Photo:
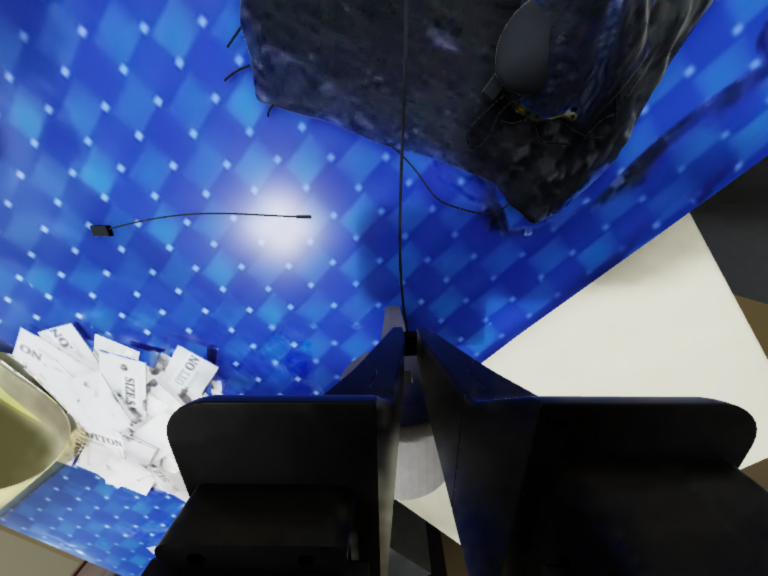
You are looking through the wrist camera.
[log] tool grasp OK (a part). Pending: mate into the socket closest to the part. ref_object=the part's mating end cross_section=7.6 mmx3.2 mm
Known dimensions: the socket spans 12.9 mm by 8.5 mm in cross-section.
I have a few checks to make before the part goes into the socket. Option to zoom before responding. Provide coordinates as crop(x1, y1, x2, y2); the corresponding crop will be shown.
crop(340, 270, 490, 420)
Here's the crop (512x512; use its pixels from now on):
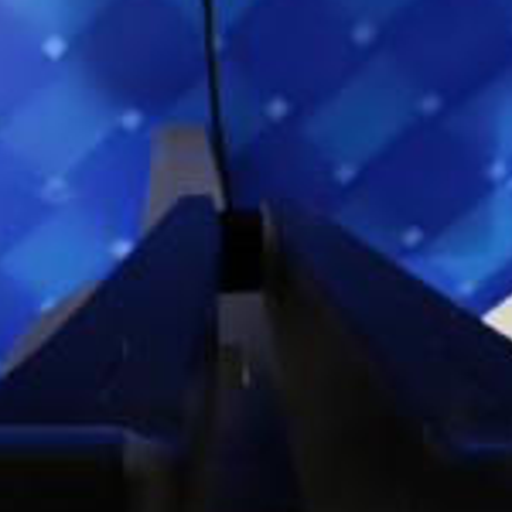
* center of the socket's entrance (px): (196, 367)
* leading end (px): (235, 286)
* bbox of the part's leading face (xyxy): [207, 276, 265, 296]
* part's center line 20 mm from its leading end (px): (241, 156)
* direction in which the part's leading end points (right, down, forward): [0.02, 0.88, 0.48]
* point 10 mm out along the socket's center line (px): (192, 302)
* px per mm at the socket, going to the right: 7.7
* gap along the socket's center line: 1.08 cm
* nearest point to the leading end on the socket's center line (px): (192, 297)
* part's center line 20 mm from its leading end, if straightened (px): (230, 143)
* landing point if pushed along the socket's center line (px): (238, 355)
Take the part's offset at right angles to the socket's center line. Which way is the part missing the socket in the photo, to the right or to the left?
It's missing it to the right.
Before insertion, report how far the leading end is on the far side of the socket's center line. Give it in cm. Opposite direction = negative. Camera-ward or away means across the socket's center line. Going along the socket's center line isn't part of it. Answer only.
0.21
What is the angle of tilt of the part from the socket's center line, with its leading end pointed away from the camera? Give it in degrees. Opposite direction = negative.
8
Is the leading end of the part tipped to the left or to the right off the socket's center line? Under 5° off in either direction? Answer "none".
none
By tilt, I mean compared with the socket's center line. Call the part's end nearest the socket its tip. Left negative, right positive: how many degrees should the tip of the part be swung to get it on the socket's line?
3°
